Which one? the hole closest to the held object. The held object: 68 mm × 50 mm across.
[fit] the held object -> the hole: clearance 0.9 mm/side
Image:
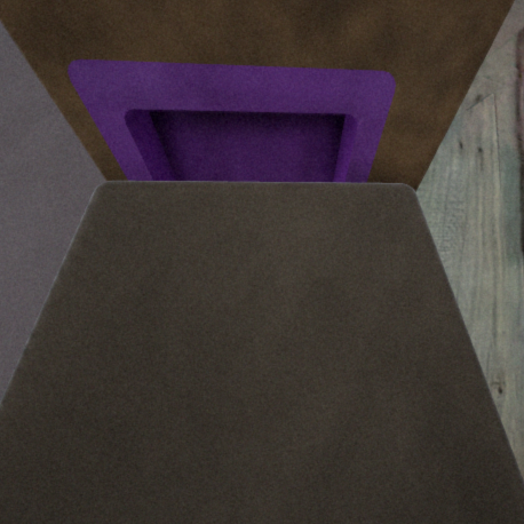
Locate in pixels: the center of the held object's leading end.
x=270, y=274
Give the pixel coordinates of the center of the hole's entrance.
x=257, y=223
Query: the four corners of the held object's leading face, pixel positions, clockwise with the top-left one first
x=95, y=173, x=414, y=177, x=337, y=313, x=205, y=318
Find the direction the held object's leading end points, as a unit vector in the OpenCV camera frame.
[-0.06, -0.87, 0.49]
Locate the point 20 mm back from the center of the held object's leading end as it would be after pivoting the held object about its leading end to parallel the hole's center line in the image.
x=270, y=350
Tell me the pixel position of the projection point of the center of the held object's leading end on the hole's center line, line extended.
x=255, y=283
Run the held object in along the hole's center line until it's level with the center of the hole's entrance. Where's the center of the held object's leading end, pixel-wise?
x=270, y=213
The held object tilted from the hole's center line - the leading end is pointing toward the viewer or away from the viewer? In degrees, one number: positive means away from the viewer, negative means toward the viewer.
-5
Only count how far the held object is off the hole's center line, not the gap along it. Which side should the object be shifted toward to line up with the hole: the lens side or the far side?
the far side
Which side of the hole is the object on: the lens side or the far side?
the lens side
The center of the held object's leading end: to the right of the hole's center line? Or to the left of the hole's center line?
Right
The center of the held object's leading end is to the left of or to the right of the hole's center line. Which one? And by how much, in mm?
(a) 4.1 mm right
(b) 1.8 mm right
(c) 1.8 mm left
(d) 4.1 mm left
a
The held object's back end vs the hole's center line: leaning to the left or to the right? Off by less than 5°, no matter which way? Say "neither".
neither
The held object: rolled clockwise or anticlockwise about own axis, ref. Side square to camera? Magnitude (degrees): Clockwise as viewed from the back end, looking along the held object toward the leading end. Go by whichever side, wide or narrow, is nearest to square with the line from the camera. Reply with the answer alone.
2° anticlockwise
